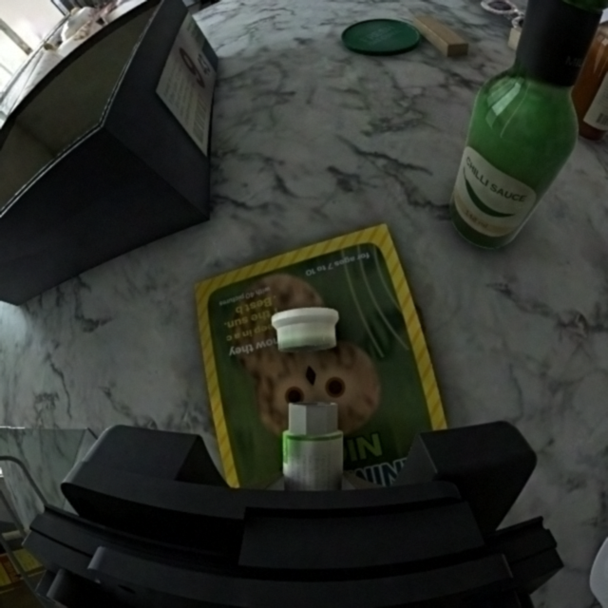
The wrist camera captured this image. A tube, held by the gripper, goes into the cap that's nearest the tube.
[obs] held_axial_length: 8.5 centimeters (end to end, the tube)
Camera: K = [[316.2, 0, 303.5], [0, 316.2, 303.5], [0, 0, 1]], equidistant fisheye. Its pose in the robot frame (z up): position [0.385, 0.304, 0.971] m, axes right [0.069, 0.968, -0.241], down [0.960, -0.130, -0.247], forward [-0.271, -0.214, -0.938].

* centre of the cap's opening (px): [307, 348]
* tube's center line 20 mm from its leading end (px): [312, 444]
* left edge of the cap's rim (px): [281, 350]
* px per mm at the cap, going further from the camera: 0.2
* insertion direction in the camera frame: [-0.08, -0.97, 0.24]
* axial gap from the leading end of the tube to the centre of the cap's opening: 27.3 mm
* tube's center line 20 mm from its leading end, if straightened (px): [315, 444]
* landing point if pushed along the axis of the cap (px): [308, 347]
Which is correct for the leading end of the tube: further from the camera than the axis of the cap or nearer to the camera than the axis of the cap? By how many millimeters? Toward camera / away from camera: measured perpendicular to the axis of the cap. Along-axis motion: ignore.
Unclear from this view: somewhere between 12.0 mm nearer and 8.0 mm further. I'd look again from closer, or from another side.
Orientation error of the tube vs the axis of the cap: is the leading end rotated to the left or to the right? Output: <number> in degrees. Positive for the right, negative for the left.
4
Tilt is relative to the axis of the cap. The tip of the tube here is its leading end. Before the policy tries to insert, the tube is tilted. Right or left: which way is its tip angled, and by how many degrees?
Right, 4 degrees
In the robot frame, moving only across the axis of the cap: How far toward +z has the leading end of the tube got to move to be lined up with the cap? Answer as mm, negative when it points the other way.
-4.2
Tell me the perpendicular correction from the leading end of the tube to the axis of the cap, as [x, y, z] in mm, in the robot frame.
[-0.1, -1.4, -4.2]
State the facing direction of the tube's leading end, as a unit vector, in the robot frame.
[-1.00, 0.07, 0.01]
